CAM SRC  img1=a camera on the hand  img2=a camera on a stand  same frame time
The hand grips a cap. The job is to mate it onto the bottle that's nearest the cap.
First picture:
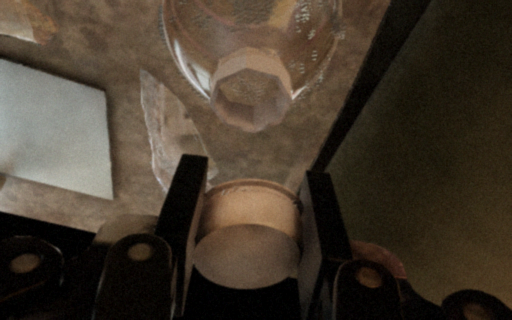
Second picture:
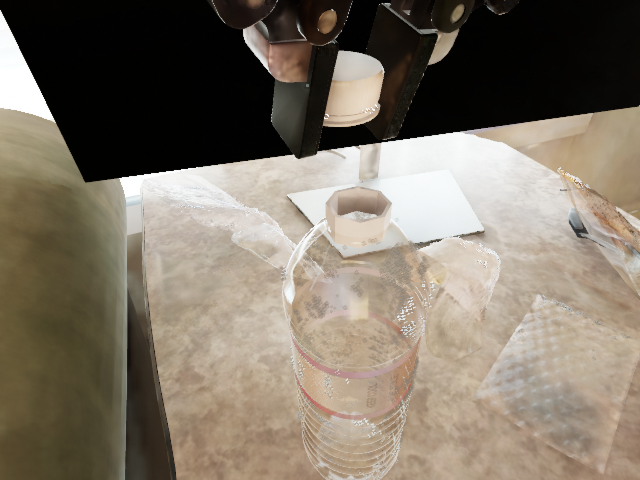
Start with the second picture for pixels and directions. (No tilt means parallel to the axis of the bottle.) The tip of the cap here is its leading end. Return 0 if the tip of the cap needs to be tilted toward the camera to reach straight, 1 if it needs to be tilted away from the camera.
0

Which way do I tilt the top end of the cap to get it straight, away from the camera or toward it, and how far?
Away from the camera, 5 degrees

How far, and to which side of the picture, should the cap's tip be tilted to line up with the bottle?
3° to the right

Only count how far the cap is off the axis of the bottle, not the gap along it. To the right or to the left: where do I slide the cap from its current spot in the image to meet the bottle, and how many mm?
To the right, 9 mm

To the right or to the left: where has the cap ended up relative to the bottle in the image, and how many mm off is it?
To the left, 9 mm

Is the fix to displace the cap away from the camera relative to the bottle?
No

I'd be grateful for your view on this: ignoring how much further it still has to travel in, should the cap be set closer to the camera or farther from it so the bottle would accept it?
closer

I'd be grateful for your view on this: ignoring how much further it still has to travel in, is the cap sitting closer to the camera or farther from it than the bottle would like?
farther
